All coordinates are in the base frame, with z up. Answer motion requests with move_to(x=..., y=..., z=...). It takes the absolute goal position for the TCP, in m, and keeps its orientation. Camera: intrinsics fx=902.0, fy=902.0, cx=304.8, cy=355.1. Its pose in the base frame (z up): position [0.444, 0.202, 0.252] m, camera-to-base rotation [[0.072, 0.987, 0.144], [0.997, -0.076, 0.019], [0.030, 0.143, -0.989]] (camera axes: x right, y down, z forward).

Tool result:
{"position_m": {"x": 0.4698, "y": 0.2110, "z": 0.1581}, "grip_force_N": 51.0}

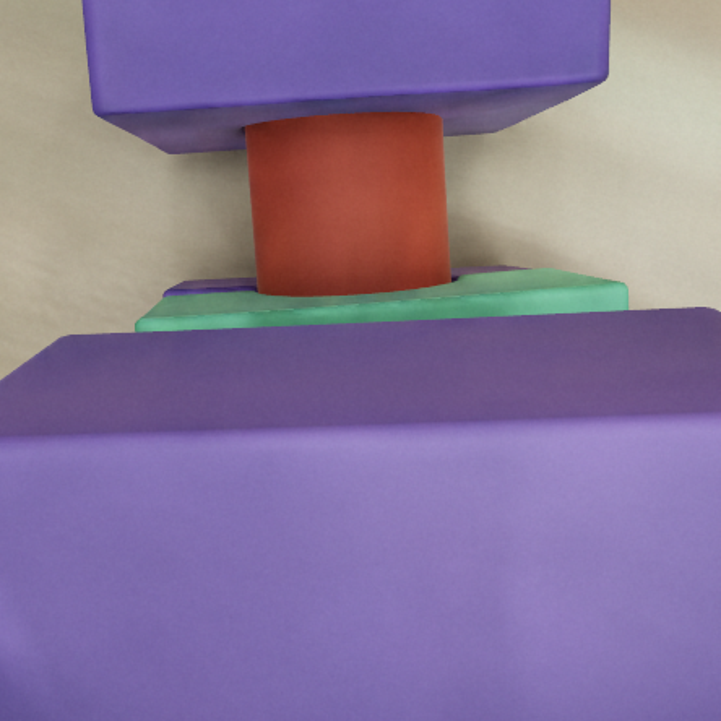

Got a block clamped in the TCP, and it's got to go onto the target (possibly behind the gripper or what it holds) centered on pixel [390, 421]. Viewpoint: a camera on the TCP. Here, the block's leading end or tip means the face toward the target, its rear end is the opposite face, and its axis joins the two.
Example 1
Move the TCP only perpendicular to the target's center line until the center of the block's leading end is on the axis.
move_to(x=0.4700, y=0.2158, z=0.1581)
